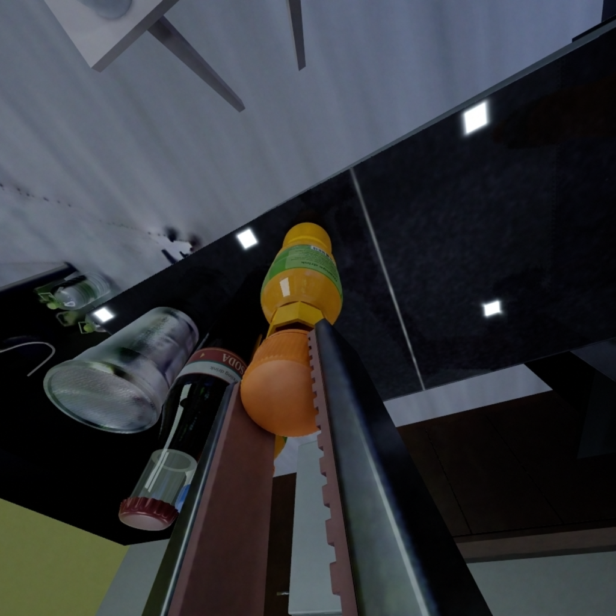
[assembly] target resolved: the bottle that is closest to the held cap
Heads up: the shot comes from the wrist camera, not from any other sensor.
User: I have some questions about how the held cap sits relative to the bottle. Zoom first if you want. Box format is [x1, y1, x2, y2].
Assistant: [200, 270, 360, 430]
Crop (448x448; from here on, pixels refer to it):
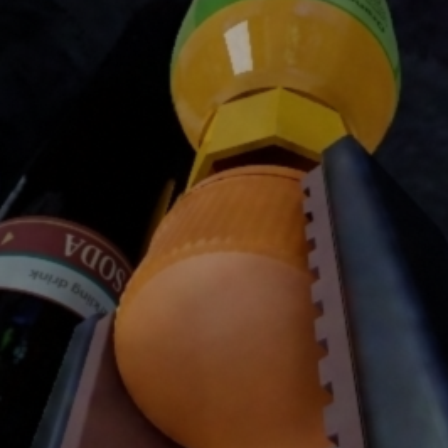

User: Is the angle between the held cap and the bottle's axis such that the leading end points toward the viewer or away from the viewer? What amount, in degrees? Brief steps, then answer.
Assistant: Leading end at [270, 276]
10 mm back along its center line: [255, 322]
If it were straight, that would be at [264, 337]
The difference has a component of 12.4 px toward the viewer
At about 5.69 px/mm, that's 12.4 / 5.69 = 2.2 mm
Its back end leans asin(2.2 / 10) = 13° that way, so its leading end points away from the viewer
=> 13° away

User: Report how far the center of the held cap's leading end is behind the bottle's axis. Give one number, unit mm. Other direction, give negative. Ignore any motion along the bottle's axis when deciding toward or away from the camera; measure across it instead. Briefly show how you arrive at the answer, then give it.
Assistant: Leading end at [270, 276], bottle at [271, 211]
Gap along the axis ≈ 11.3 mm
Pushed straight on, it lands at [275, 220]
Its miss has a component of 9.0 px away from the viewer
Scale that way ≈ 5.18 px/mm
Offset = 9.0 / 5.18 = 1.7 mm
=> +1.7

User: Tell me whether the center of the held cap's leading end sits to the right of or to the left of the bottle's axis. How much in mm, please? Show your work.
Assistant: Leading end at [270, 276], bottle at [271, 211]
Gap along the axis ≈ 11.3 mm
Pushed straight on, it lands at [275, 220]
Its miss has a component of 5.1 px to the right
Scale that way ≈ 6.7 px/mm
Offset = 5.1 / 6.7 = 0.8 mm
=> 0.8 mm right

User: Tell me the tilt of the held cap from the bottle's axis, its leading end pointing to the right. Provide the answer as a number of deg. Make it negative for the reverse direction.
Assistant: +7

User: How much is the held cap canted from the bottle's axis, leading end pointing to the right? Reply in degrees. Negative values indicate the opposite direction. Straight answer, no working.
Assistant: +7

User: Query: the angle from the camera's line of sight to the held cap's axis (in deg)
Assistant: 34

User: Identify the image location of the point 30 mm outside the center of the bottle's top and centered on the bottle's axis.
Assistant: [252, 393]

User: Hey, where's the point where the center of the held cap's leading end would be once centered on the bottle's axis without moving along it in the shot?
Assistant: [265, 266]
